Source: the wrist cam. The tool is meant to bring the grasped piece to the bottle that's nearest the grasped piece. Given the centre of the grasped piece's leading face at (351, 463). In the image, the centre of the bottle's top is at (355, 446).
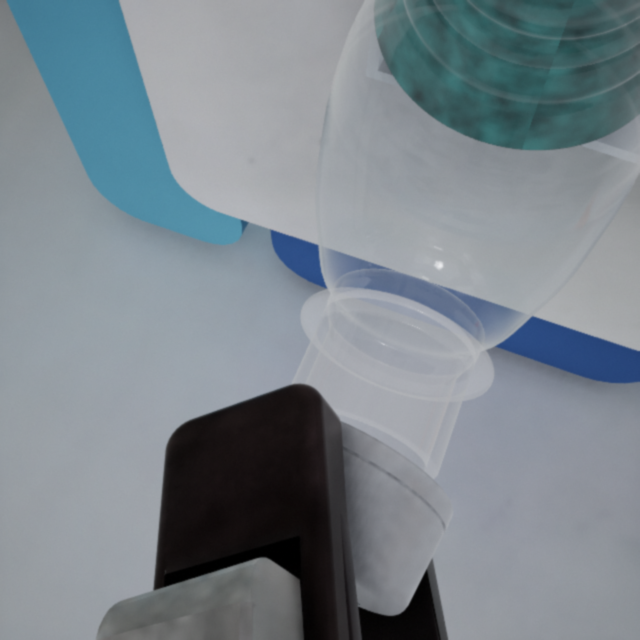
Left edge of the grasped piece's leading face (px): (256, 412)
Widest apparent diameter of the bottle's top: 171 px
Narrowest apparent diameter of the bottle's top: 51 px
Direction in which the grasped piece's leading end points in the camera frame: [0.46, -0.79, 0.40]
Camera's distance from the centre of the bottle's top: 11.2 cm
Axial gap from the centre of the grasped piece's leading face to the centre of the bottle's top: 2.6 mm
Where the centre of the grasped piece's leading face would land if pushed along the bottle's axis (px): (357, 447)
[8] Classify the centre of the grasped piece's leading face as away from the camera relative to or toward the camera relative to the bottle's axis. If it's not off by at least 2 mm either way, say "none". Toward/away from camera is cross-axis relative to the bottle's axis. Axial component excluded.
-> none
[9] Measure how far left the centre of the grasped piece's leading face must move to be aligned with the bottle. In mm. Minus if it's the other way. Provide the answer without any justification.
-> +0.3
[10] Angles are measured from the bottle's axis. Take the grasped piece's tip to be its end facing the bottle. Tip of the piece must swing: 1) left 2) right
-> 1
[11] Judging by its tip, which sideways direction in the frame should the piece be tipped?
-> Left
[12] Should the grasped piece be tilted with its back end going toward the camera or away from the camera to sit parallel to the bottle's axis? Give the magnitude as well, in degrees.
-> 0°
